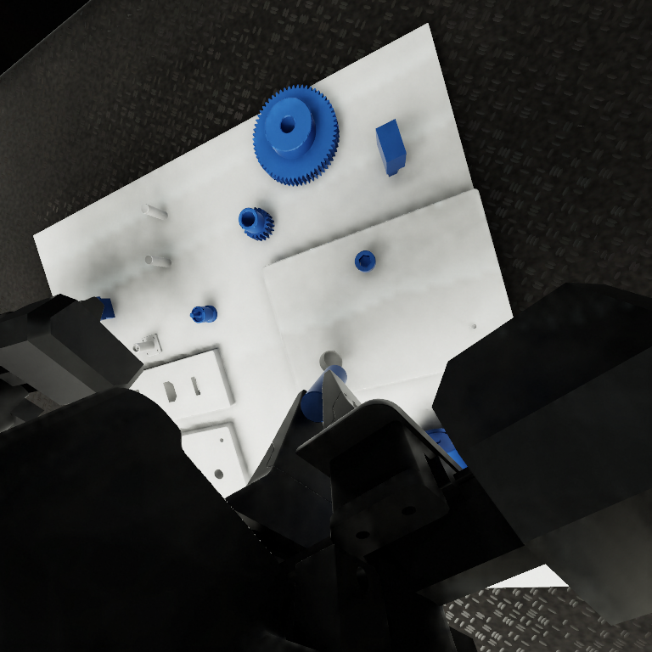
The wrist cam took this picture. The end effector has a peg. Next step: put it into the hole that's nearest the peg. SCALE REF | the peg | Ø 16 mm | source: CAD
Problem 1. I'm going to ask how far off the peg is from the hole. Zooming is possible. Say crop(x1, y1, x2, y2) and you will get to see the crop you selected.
crop(300, 330, 400, 430)
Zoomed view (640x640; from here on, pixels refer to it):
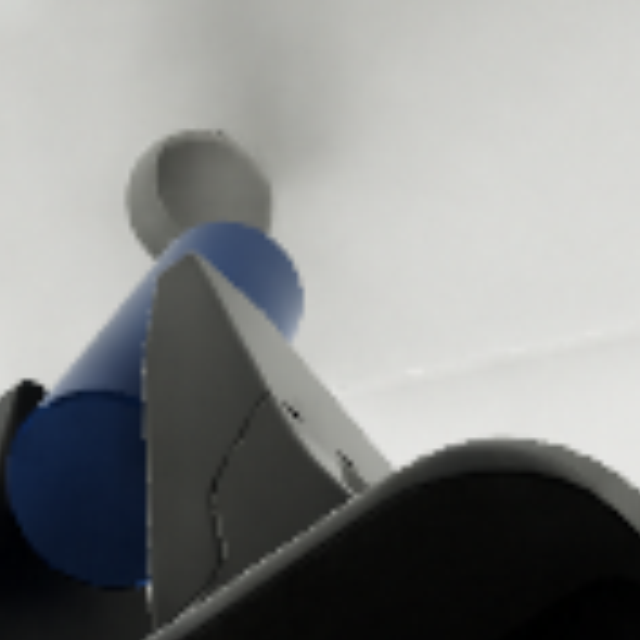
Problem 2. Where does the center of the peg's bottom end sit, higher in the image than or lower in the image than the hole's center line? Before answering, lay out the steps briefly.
Leading end at [228, 294], hole at [198, 203]
Gap along the axis ≈ 13.8 mm
Pushed straight in, it lands at [253, 260]
Its miss has a component of 53.5 px down in the image
Scale that way ≈ 8.73 px/mm
Offset = 53.5 / 8.73 = 6.1 mm
Final answer: lower
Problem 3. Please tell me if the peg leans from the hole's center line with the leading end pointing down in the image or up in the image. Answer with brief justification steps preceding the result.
Leading end at [228, 294]
30 mm back along its center line: [161, 400]
If it were straight, that would be at [160, 391]
The difference has a component of 8.9 px down in the image
At about 11.15 px/mm, that's 8.9 / 11.15 = 0.8 mm
Its rear end leans asin(0.8 / 30) = 2° that way, so its leading end points up in the image
Final answer: up
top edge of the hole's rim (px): [199, 129]
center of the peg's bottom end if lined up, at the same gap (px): [170, 233]
